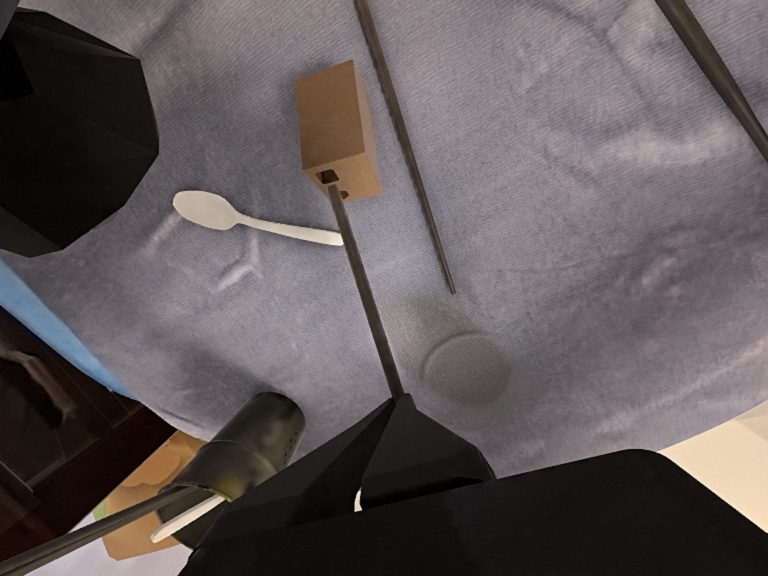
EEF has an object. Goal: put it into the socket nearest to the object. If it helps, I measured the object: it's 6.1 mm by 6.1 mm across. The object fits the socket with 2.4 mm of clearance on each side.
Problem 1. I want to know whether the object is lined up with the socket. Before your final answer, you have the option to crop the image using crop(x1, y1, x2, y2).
crop(280, 140, 380, 240)
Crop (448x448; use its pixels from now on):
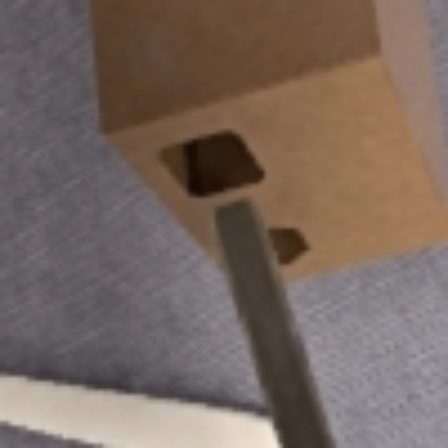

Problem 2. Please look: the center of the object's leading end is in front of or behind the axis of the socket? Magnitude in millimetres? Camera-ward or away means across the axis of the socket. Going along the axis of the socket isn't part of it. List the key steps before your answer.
Leading end at [233, 210], socket at [213, 165]
Gap along the axis ≈ 9.0 mm
Pushed straight in, it lands at [226, 143]
Its miss has a component of 21.7 px toward the viewer
Scale that way ≈ 5.29 px/mm
Offset = 21.7 / 5.29 = 4.1 mm
Final answer: In front, 4.1 mm

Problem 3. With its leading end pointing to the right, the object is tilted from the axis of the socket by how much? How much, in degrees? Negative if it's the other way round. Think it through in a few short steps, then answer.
Leading end at [233, 210]
30 mm back along its center line: [304, 433]
If it were straight, that would be at [258, 444]
The difference has a component of 46.8 px to the right
At about 8.74 px/mm, that's 46.8 / 8.74 = 5.4 mm
Its rear end leans asin(5.4 / 30) = 10° that way, so its leading end points to the left
Final answer: -10
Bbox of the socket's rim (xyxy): [152, 127, 269, 200]
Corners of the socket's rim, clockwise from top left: [152, 150], [234, 127], [269, 179], [192, 200]
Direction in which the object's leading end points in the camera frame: [-0.31, -0.93, 0.17]
